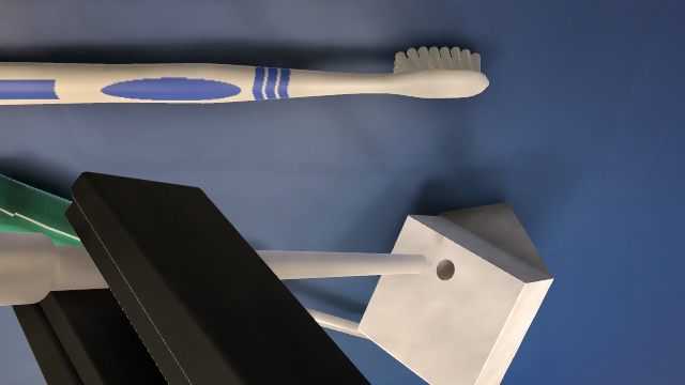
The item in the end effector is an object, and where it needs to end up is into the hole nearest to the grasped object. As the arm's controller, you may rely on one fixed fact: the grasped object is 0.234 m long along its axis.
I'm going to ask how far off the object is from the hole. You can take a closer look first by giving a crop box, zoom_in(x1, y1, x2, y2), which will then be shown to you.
zoom_in(390, 200, 500, 310)
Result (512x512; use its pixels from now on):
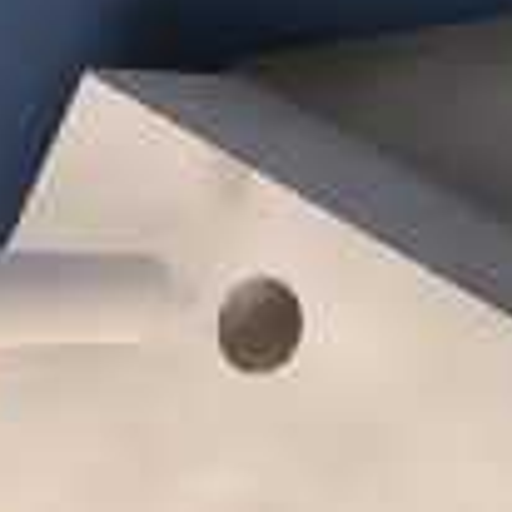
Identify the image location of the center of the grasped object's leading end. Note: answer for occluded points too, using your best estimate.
(188, 296)
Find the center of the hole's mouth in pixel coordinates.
(259, 325)
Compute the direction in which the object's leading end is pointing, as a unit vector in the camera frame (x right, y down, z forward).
[0.50, 0.10, 0.86]
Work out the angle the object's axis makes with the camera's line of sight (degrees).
22 degrees
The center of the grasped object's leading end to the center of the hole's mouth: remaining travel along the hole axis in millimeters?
7 mm
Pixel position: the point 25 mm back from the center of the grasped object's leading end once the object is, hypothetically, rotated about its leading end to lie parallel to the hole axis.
(5, 311)
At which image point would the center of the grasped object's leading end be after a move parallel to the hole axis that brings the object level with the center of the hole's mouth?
(232, 292)
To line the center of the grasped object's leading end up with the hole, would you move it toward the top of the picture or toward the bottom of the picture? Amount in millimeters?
down, 3 mm
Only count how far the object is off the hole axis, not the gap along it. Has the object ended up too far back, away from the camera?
Yes
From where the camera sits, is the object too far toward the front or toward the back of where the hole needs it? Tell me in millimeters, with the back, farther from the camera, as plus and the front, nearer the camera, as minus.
+2 mm
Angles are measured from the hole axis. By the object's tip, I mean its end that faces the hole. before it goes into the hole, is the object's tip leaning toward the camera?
no
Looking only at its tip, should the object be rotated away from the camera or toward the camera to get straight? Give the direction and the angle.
Toward the camera, 6°
